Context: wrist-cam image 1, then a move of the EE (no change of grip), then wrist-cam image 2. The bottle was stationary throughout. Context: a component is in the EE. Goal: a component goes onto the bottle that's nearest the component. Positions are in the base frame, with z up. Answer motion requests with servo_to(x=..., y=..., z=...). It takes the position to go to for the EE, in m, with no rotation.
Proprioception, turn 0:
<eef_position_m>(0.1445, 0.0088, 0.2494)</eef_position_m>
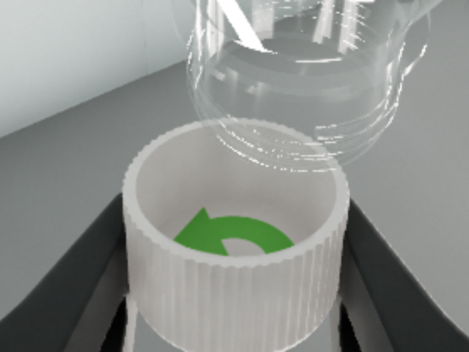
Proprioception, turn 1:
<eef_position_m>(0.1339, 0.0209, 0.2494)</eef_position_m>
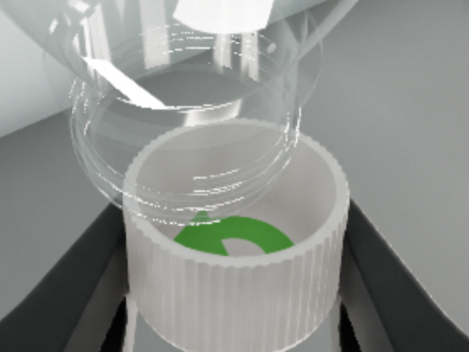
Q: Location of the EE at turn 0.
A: (0.1445, 0.0088, 0.2494)

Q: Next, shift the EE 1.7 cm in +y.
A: servo_to(x=0.1339, y=0.0379, z=0.2494)
